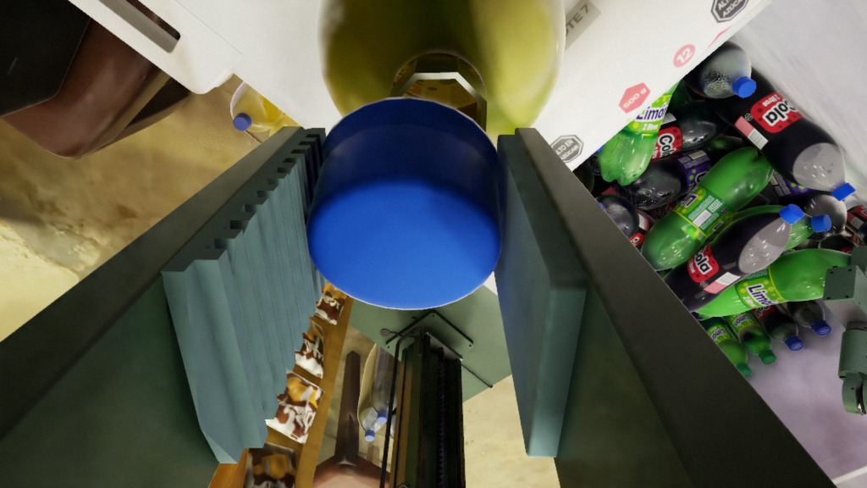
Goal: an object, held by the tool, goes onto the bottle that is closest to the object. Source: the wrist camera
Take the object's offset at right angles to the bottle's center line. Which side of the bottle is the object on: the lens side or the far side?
the lens side

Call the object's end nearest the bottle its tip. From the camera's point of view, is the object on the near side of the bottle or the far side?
The near side.

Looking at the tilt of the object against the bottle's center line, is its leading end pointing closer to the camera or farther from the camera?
Closer

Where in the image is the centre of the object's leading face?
(409, 178)

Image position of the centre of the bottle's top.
(436, 123)

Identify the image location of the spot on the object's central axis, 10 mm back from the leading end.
(406, 217)

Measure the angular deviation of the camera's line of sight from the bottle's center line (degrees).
19

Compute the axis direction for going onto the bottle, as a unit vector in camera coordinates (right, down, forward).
[0.02, -0.55, 0.83]

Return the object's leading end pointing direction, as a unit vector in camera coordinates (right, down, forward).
[0.02, -0.73, 0.69]

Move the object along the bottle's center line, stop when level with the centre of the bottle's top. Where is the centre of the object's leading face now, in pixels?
(418, 112)

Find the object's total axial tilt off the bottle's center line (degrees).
13
